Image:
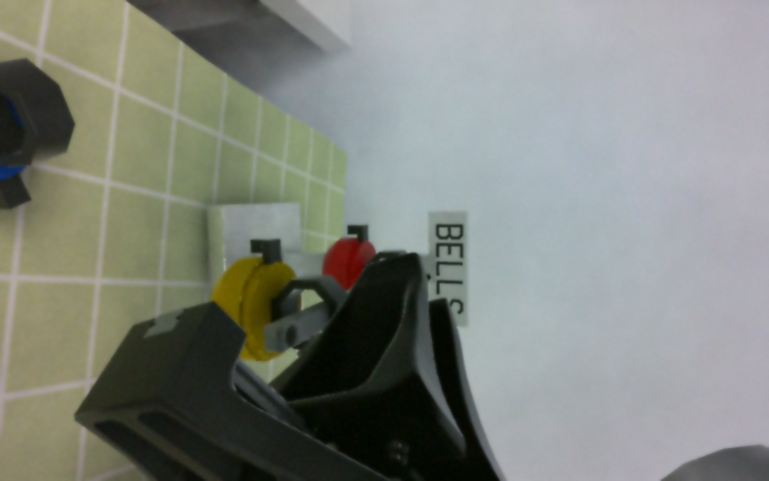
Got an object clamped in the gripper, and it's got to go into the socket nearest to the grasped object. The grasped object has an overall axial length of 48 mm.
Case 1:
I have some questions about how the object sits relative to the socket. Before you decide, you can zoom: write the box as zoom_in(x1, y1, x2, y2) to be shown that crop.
zoom_in(240, 300, 350, 410)
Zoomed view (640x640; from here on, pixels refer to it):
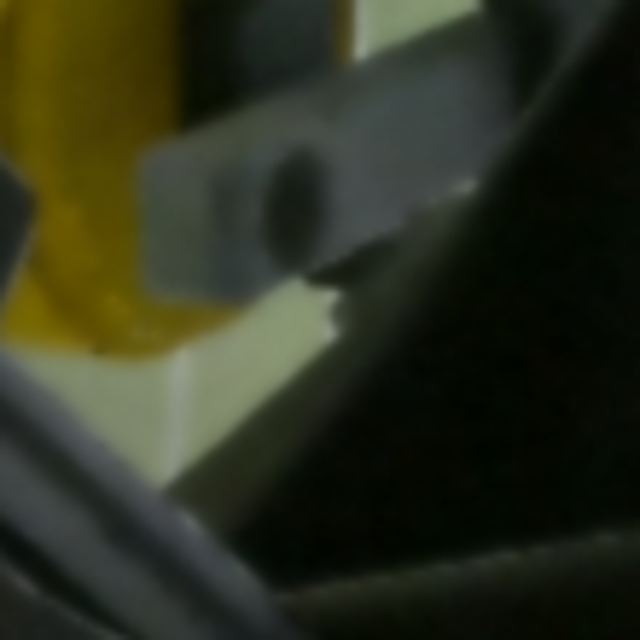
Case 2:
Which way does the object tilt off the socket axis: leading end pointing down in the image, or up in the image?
down
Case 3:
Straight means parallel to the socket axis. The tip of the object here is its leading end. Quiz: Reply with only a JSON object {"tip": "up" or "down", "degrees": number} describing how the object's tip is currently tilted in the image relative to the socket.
{"tip": "down", "degrees": 27.8}
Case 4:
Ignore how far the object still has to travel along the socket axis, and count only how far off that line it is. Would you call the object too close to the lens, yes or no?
No
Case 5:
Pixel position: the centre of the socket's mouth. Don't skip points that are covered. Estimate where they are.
(295,208)
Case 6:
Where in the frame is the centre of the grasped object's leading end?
(335,321)
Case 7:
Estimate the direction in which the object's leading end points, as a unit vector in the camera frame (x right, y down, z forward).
[-0.88, 0.44, 0.20]
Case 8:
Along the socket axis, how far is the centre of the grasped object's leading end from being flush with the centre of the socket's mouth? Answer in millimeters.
2 mm
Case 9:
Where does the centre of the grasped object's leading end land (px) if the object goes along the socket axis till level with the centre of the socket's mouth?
(307,319)
